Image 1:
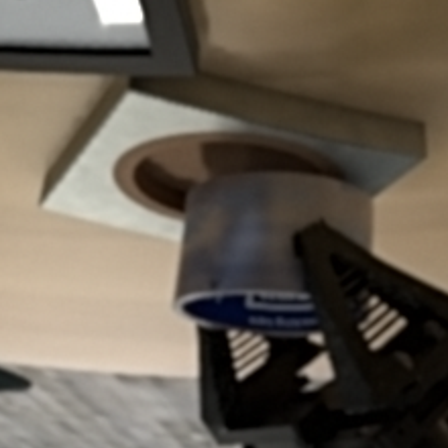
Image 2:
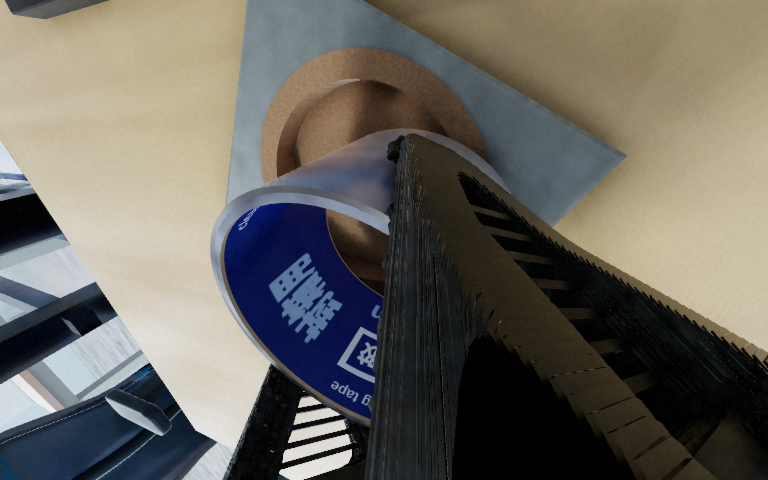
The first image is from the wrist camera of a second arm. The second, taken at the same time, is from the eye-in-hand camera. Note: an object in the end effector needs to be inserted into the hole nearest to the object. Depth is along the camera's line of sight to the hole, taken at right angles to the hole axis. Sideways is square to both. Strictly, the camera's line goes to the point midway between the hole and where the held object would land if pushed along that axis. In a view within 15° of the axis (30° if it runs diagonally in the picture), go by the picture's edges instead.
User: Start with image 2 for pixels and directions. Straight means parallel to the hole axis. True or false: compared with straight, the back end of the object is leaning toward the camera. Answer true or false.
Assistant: false
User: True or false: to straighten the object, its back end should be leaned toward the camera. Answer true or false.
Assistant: true
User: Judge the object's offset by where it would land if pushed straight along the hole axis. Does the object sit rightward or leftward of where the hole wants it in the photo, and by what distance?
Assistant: Rightward, 25.8 mm
